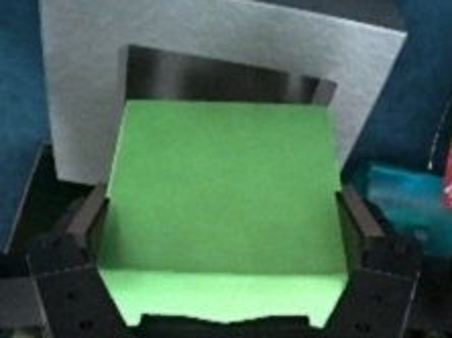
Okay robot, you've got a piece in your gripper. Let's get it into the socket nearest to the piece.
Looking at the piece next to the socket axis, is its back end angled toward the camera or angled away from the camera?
away
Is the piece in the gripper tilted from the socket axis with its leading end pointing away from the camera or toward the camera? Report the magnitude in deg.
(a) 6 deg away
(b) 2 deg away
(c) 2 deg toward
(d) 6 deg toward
c
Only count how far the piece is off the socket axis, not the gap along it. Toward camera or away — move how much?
10 mm toward the camera.
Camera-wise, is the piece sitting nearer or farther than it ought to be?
farther
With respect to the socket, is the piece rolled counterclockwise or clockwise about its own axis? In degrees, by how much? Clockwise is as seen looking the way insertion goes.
counterclockwise, 9 deg
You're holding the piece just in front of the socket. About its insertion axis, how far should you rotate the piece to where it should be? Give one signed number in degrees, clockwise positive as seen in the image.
+9°
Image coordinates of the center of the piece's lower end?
(225, 157)
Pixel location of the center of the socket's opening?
(214, 130)
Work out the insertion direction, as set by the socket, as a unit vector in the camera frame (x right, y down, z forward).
[0.04, -0.70, 0.72]
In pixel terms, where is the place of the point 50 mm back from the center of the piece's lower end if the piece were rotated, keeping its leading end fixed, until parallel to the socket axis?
(217, 270)
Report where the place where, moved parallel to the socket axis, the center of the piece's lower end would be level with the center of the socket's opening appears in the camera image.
(225, 150)
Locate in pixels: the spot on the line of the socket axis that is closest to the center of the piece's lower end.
(214, 137)
